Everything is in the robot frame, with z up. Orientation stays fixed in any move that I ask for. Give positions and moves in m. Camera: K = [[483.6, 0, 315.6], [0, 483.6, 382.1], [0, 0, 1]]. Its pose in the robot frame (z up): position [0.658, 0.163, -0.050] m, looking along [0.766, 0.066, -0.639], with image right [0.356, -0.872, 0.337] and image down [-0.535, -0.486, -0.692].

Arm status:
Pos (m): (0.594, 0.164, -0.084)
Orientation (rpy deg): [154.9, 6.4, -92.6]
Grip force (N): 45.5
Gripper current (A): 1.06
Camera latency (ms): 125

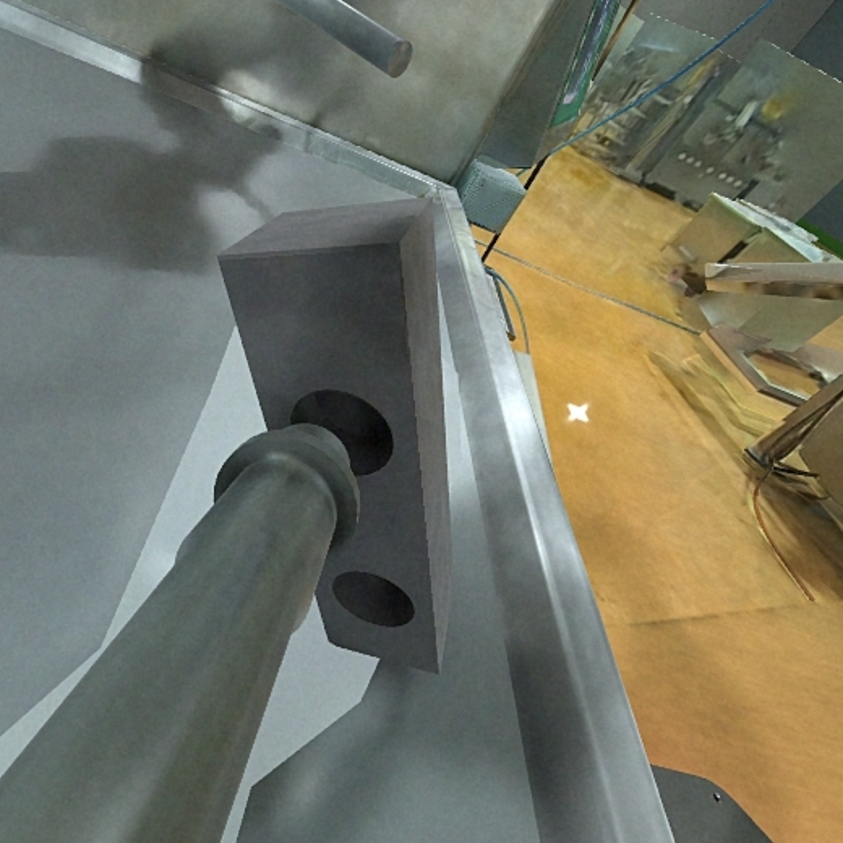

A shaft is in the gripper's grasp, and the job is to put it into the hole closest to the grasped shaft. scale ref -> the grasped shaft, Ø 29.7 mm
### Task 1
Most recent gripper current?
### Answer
1.06 A
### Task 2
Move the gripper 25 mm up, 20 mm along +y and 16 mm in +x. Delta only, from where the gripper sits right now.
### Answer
(0.016, 0.020, 0.025)
